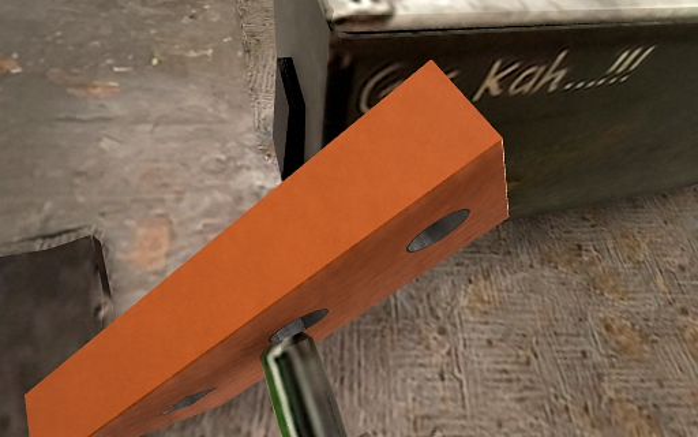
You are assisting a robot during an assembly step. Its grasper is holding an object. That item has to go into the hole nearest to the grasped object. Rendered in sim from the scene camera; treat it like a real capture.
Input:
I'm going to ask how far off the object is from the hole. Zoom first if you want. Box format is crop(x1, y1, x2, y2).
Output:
crop(170, 267, 340, 437)
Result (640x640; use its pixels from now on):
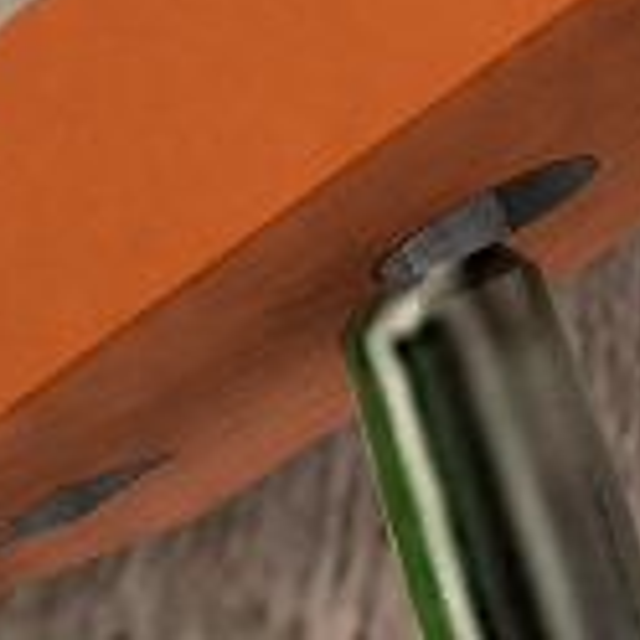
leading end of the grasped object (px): (430, 269)
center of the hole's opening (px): (488, 220)
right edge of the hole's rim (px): (591, 167)
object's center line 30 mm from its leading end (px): (539, 598)
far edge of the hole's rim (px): (495, 241)
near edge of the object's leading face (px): (426, 270)
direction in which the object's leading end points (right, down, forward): [-0.37, -0.90, 0.24]
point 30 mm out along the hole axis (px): (620, 510)
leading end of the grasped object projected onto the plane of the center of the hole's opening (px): (415, 235)
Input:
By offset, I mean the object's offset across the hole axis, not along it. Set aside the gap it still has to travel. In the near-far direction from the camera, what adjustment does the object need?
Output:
Move it farther from the camera.
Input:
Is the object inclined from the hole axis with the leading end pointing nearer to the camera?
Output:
yes
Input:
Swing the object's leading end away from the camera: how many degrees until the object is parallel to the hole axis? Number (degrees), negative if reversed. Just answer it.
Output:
+11
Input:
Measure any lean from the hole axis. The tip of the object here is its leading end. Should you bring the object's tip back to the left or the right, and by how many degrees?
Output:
The left, 5°
